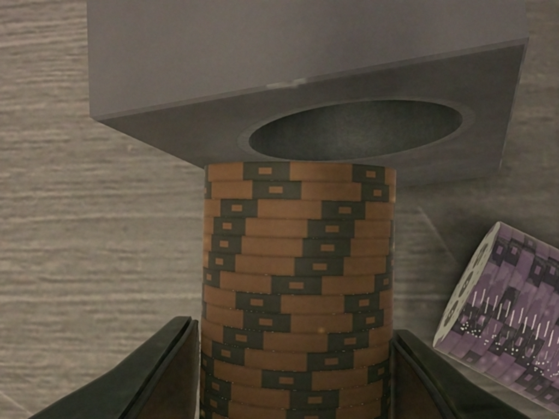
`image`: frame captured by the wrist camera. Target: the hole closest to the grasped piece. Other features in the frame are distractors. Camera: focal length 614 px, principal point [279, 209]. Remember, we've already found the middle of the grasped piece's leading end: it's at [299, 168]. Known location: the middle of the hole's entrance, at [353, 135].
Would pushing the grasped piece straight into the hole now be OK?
No. Swing the grasped piece's rear end 6 deg right and 8 deg toward the camera, pivoting on its leading end. Shift the grasped piece 11.6 mm right and 1.7 mm toward the camera. Then guide it straight in.
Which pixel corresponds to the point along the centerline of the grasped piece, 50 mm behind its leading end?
[293, 411]
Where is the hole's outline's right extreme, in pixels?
[460, 125]
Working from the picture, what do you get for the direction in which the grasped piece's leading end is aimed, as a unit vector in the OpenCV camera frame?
[0.02, -1.00, 0.00]
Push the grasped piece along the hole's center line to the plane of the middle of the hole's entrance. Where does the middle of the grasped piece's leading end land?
[297, 143]
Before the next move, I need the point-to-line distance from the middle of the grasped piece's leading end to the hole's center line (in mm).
11.7 mm
